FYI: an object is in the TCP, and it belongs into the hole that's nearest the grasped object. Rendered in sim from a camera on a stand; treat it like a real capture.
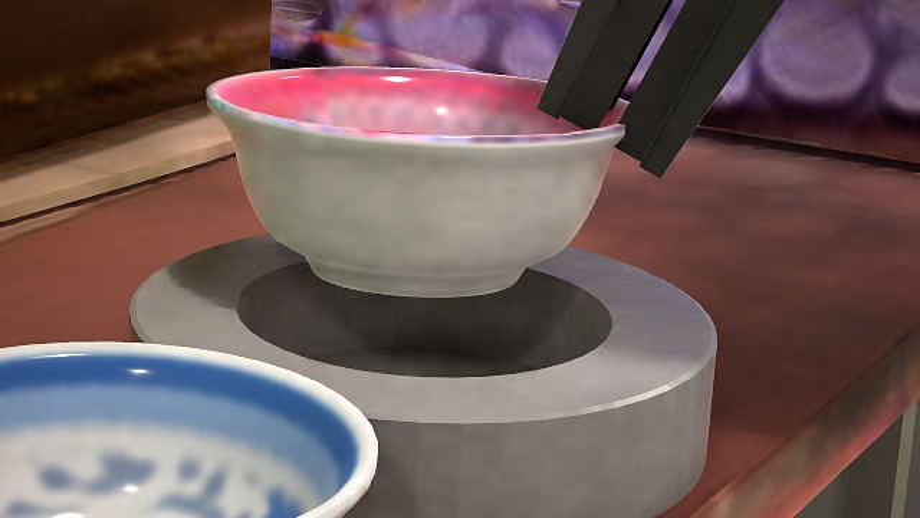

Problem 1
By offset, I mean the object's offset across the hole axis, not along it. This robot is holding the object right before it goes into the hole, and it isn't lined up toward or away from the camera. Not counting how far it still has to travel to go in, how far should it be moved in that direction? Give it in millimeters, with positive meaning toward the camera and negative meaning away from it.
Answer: +14.5 mm
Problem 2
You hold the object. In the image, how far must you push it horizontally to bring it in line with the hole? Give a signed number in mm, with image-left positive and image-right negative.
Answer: -2.3 mm
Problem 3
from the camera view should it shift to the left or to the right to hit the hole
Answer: to the right
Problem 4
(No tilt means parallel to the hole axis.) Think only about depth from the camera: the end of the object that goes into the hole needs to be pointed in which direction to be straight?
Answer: Away from the camera
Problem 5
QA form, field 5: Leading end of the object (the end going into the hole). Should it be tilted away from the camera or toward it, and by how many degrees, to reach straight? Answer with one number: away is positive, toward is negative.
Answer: 5°
